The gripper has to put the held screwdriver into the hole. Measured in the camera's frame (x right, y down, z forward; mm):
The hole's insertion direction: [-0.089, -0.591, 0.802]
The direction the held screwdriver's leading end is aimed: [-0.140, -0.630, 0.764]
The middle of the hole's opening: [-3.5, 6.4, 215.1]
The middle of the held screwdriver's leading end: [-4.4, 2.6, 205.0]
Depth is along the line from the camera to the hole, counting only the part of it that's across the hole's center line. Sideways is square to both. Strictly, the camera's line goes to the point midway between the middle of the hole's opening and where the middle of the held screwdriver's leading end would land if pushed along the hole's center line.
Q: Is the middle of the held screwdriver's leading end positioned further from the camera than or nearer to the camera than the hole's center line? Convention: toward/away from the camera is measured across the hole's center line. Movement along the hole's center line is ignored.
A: nearer
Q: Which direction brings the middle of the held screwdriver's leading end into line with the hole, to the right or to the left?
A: right
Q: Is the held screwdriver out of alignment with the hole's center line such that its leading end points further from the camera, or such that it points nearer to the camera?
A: nearer
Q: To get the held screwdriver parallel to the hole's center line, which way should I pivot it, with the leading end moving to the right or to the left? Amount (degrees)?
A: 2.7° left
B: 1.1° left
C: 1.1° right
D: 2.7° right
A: D
